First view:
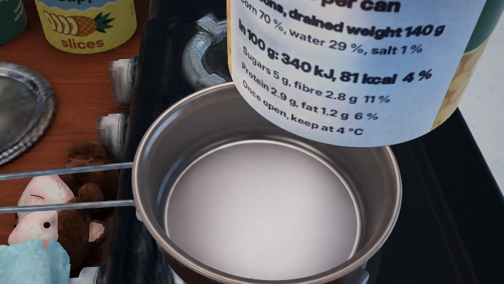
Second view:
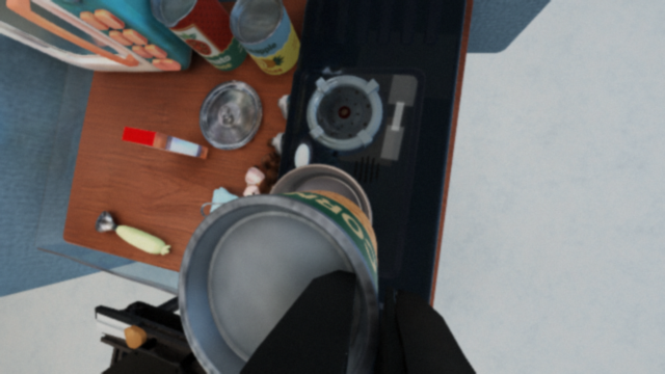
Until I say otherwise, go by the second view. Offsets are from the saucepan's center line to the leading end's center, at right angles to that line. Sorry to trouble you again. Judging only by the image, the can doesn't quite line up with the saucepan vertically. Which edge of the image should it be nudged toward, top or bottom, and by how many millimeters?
Top, 9 mm
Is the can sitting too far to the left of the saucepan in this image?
No
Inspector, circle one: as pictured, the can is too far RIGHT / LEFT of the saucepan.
Right
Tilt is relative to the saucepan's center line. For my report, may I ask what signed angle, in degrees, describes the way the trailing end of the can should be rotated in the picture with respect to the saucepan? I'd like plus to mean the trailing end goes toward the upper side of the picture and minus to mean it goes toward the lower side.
+4°
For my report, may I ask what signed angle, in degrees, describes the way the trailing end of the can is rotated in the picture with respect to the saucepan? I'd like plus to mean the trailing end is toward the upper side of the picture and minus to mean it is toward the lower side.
-4°
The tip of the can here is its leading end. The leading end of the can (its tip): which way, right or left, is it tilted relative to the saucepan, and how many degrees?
Right, 3°
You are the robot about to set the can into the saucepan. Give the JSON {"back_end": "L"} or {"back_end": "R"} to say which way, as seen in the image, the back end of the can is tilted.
{"back_end": "L"}
